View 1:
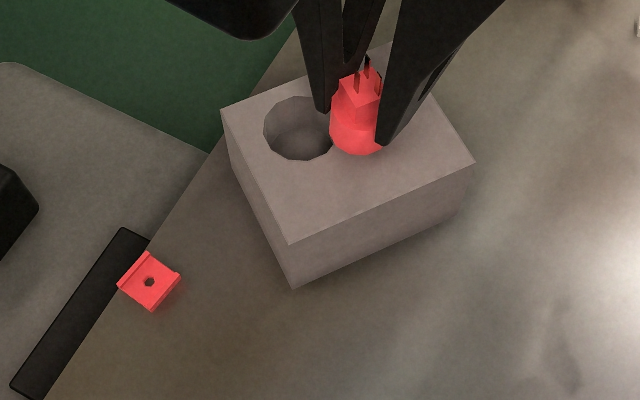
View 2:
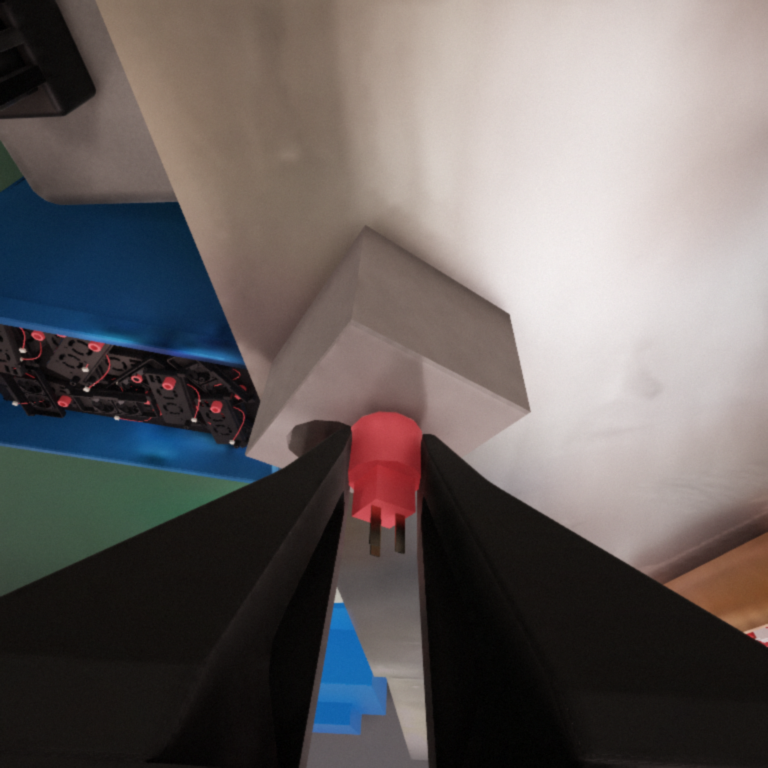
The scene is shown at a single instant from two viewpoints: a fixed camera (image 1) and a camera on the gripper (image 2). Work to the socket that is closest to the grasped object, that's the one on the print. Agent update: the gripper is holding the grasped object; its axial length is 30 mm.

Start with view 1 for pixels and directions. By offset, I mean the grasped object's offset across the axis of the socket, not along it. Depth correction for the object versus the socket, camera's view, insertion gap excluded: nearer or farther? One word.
farther
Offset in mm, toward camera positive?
1 mm
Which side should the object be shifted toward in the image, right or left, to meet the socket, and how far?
Left, 17 mm
